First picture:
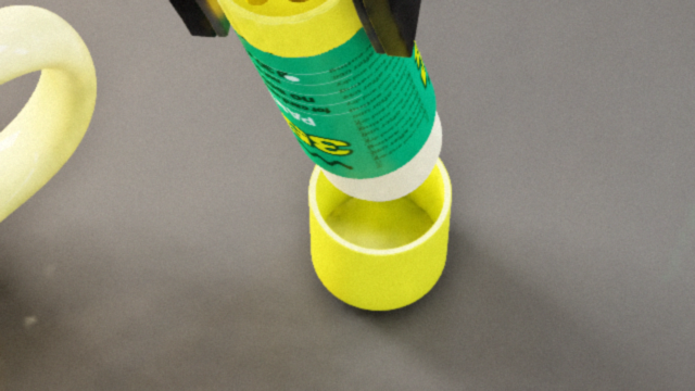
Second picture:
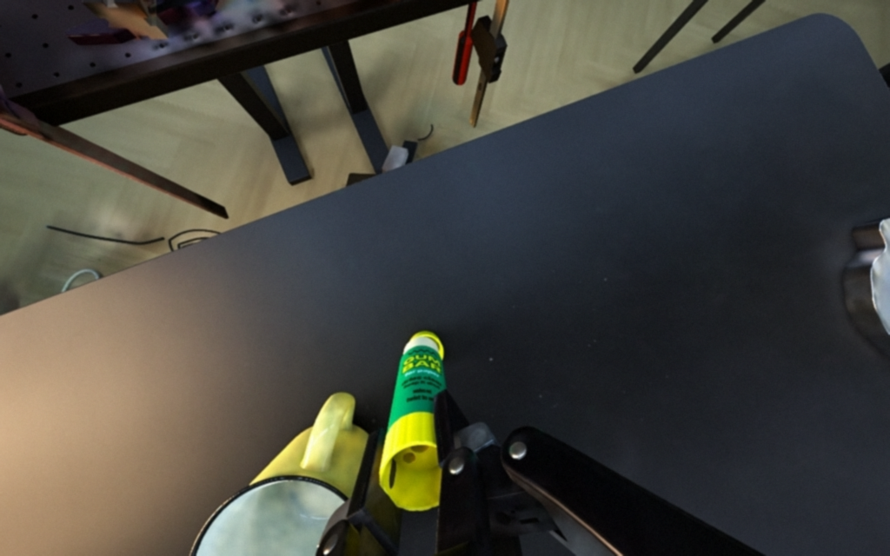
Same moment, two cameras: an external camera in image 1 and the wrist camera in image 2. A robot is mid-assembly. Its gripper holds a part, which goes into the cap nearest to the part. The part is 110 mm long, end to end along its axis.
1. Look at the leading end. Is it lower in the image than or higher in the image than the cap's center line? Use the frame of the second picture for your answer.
Higher

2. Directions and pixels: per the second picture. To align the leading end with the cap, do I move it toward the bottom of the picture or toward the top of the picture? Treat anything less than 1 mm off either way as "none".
Down

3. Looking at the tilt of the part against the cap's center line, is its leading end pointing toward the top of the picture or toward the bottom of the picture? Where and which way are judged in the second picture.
Up

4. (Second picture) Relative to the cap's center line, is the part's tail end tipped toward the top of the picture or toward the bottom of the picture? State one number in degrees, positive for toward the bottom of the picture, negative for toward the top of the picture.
13.9
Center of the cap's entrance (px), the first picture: (380, 192)
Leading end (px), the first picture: (381, 146)
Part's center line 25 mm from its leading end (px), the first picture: (362, 107)
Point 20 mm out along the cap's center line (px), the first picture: (380, 146)
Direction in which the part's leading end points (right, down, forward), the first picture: [0.17, 0.30, 0.94]
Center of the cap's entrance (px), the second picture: (425, 353)
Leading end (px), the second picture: (421, 351)
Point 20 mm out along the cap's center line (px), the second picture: (425, 358)
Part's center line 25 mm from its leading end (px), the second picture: (421, 366)
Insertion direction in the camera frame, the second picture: [-0.09, 0.09, 0.99]
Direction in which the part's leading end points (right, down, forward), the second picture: [-0.08, -0.15, 0.99]
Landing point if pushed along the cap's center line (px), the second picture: (421, 348)
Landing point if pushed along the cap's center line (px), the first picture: (381, 172)
